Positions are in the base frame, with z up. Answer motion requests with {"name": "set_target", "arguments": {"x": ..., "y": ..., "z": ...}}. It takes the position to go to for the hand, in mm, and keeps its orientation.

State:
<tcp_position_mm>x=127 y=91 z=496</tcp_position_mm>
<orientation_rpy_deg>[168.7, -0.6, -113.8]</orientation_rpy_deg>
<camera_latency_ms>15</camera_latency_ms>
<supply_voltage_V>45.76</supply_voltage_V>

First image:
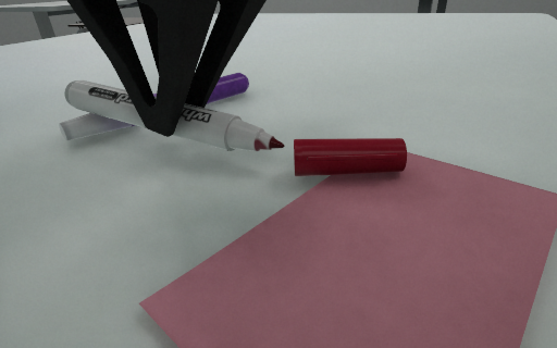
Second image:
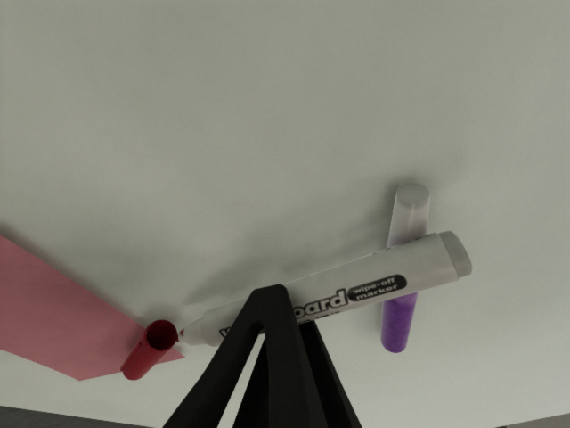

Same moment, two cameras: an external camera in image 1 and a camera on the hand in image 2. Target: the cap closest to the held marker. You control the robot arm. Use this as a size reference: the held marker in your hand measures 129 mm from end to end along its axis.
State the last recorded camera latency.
15 ms
